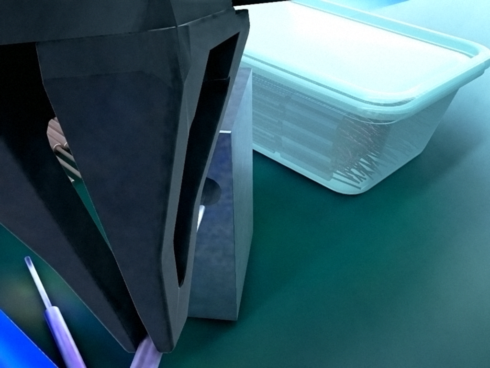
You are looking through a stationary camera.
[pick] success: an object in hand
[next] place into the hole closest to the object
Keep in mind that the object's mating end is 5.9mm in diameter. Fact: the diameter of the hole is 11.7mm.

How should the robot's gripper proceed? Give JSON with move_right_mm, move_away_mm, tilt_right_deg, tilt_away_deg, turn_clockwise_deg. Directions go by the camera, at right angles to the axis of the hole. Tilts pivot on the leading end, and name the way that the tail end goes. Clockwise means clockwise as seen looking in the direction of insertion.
{"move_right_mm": -0.8, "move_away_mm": -1.6, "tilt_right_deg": 1, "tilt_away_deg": 2, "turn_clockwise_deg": 0}
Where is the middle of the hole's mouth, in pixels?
(204, 191)
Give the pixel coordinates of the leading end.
(202, 207)
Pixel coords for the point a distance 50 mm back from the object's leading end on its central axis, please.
(164, 314)
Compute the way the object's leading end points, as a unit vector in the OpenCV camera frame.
[0.12, -0.51, 0.85]
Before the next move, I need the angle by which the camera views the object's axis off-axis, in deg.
35°
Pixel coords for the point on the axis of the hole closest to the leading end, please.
(200, 202)
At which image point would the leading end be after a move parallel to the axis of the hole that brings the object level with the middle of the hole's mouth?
(206, 195)
